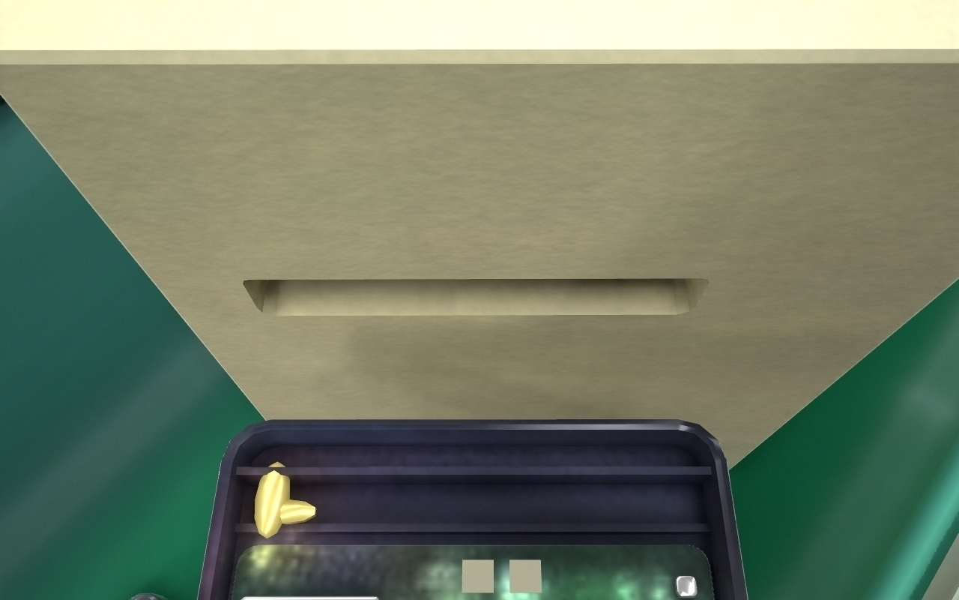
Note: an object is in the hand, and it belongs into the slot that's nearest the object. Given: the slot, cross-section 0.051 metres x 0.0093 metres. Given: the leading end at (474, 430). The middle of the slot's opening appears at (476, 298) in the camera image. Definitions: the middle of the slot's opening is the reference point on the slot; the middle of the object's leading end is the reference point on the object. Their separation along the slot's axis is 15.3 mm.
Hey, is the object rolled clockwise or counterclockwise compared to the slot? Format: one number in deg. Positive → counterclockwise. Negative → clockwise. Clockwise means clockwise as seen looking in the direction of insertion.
0.4
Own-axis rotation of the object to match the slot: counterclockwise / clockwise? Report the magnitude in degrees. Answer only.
0.4 degrees clockwise
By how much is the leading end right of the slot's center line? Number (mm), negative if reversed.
0
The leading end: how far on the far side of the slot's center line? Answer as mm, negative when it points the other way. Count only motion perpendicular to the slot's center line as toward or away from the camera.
1
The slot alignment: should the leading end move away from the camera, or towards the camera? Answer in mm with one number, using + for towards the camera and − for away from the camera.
1
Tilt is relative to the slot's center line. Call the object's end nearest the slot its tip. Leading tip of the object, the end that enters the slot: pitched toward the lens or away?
Away
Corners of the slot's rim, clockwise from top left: (240, 279), (711, 278), (690, 314), (261, 315)
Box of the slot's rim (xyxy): [240, 278, 711, 315]
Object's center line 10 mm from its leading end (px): (473, 526)
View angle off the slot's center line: 63.8 degrees
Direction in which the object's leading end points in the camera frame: [0.00, -0.87, 0.49]
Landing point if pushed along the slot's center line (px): (474, 300)
